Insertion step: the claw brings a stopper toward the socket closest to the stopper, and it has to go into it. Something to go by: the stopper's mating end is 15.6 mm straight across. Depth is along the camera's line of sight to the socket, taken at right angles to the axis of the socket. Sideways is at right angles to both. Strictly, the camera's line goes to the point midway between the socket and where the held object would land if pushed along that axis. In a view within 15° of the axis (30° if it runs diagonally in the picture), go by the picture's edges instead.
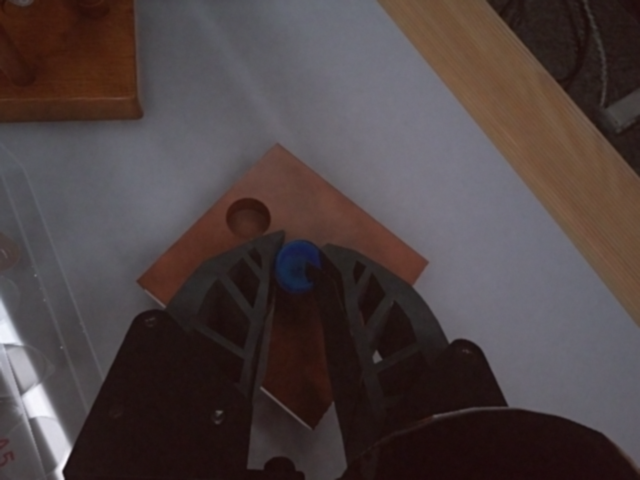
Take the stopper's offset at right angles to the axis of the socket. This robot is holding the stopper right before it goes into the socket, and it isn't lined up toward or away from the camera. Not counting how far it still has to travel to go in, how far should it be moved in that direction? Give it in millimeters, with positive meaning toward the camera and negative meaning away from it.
-8 mm
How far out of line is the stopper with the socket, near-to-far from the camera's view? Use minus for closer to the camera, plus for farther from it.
-8 mm
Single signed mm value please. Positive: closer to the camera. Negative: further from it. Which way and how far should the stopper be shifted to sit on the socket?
-8
